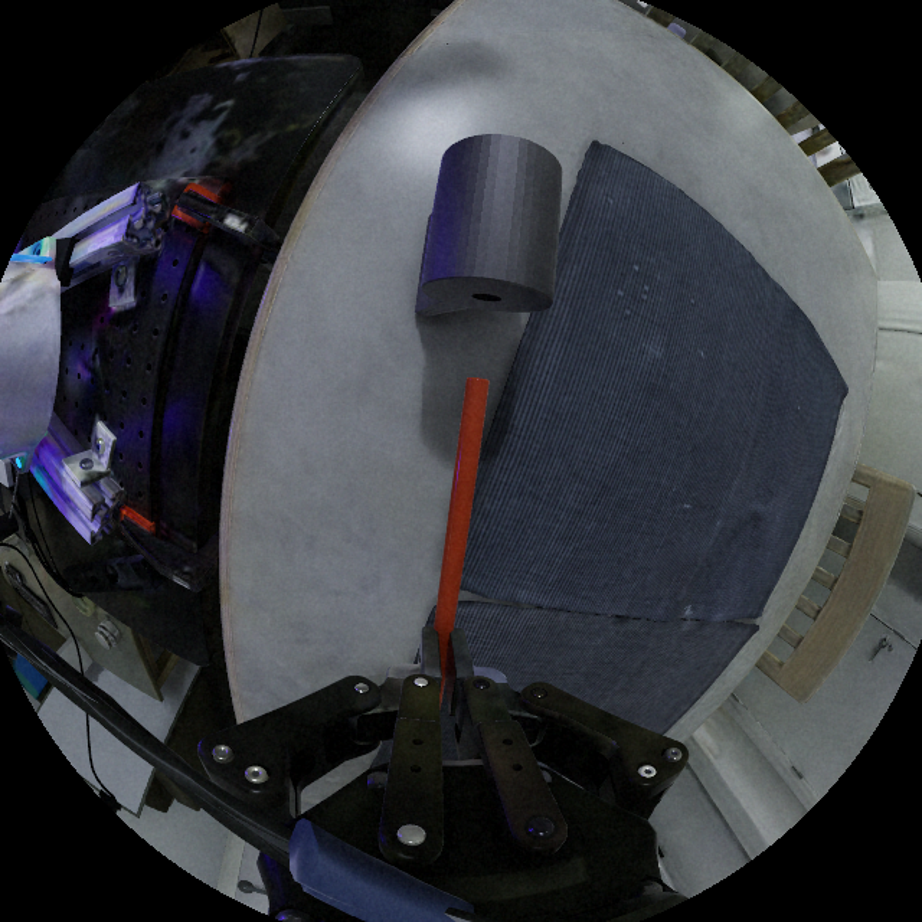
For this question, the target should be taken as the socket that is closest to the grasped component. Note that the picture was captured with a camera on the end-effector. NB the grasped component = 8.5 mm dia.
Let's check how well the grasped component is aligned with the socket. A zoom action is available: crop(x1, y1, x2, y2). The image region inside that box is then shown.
crop(390, 260, 620, 490)
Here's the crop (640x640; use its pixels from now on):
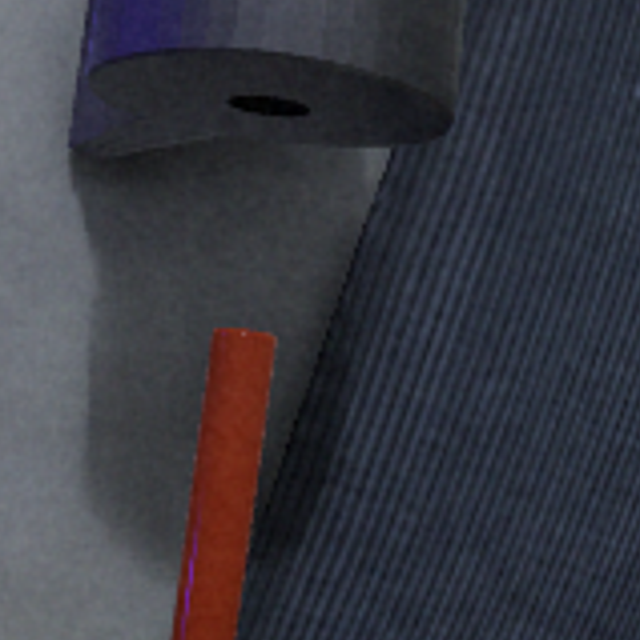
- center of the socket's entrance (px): [269, 106]
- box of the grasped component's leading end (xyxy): [212, 327, 276, 339]
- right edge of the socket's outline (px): [310, 111]
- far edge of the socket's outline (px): [267, 115]
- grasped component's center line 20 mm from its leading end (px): [224, 483]
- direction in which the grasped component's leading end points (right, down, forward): [0.13, -0.98, -0.12]
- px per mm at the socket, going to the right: 7.5
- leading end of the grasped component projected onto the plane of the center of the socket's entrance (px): [272, 102]
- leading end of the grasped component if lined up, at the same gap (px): [241, 333]
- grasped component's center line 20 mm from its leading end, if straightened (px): [226, 482]
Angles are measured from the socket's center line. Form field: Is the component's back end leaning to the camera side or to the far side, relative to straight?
The back end leans 8° to the camera side.
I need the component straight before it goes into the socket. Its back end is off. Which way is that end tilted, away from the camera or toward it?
Toward the camera.
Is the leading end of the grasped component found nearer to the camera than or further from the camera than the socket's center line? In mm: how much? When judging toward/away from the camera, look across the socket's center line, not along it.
Hard to tell from this view: somewhere between 8.0 mm nearer and 3.0 mm further. I'd look again from closer, or from another side.
